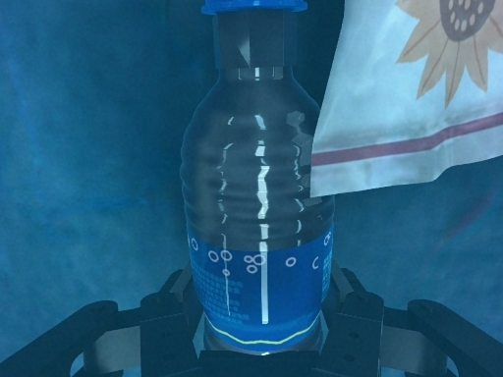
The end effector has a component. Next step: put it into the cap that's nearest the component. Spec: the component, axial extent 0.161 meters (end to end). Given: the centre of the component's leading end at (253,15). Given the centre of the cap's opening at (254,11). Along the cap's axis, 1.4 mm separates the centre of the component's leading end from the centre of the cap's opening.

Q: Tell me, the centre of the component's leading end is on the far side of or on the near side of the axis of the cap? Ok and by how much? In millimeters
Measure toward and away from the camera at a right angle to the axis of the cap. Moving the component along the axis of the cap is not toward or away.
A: Can't tell exactly from this view: probably between 6.0 mm to the near side and 10.0 mm to the far side. A closer look or another angle would help.

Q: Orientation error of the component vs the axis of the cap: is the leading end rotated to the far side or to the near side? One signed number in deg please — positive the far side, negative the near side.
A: 4

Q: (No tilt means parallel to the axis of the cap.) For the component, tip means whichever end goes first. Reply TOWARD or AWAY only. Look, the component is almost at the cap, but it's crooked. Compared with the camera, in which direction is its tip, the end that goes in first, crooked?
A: AWAY

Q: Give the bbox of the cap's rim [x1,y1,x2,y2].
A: [213, 7, 294, 14]

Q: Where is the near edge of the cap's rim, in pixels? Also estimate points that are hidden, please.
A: (254,7)

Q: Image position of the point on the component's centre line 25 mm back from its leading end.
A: (256,99)

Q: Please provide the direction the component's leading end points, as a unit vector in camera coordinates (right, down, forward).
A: [-0.03, -0.93, -0.36]

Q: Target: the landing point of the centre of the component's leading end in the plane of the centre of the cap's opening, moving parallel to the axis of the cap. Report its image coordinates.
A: (253,10)

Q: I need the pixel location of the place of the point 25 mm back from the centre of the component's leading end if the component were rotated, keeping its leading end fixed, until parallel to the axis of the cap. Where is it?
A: (256,99)
